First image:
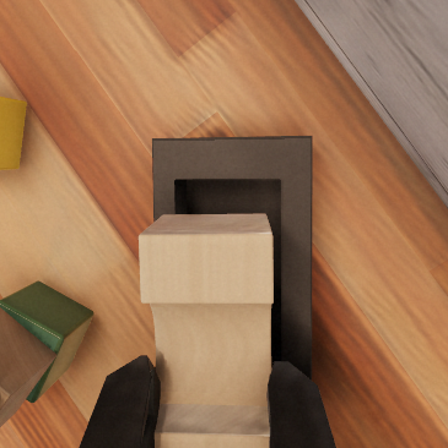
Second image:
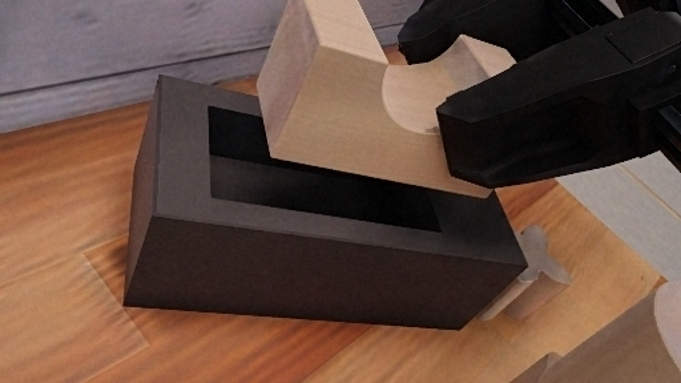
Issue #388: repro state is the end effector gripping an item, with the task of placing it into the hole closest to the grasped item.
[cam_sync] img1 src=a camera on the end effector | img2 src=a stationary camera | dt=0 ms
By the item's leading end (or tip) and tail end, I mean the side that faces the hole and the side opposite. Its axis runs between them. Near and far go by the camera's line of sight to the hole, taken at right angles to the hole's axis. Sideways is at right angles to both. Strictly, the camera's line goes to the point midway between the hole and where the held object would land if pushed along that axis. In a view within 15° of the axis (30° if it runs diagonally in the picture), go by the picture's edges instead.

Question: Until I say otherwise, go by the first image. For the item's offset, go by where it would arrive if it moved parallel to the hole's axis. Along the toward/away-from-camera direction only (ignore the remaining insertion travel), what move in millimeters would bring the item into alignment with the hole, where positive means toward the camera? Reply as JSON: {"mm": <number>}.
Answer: {"mm": 7}

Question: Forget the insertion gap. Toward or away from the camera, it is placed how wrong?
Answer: Too far away from the camera

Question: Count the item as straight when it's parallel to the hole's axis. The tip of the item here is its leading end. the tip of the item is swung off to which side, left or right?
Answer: left

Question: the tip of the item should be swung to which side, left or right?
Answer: right

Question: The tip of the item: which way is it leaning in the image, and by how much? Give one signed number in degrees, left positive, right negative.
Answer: 5°
